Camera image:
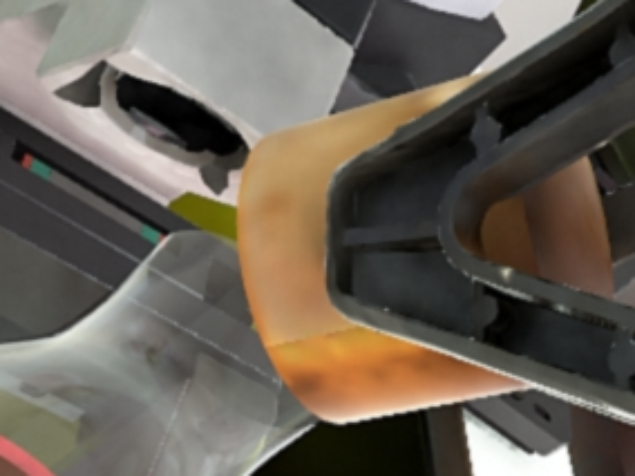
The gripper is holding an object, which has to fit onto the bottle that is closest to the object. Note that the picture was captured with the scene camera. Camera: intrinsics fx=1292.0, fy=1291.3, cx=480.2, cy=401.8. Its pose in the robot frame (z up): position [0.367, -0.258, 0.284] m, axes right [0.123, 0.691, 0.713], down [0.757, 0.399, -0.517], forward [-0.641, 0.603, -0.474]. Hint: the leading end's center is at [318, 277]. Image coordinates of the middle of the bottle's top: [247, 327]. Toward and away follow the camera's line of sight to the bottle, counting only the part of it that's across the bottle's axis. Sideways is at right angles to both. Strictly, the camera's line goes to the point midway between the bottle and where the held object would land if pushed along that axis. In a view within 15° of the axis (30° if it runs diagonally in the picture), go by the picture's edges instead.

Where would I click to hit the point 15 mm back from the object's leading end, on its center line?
[445, 247]

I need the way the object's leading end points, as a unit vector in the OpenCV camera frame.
[-0.92, 0.17, 0.35]

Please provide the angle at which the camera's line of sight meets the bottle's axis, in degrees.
56

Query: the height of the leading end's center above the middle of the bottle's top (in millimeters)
9.9

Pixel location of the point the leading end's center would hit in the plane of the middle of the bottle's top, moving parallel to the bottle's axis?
[260, 327]

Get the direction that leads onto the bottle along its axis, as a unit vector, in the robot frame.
[0.00, 0.00, -1.00]

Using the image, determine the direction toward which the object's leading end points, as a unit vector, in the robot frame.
[-0.21, -0.35, -0.91]

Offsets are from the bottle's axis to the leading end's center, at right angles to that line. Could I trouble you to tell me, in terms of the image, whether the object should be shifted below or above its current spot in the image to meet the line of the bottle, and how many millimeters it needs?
Above, 1.0 mm

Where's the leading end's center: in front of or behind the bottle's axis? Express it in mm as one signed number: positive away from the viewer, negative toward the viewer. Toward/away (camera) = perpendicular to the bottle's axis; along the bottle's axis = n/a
2.0

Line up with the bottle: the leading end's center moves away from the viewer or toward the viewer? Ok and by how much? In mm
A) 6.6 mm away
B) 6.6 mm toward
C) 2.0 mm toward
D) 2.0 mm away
C

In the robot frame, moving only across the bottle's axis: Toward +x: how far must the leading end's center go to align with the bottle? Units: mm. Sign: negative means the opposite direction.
1.1

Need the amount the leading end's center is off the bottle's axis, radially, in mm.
2.2
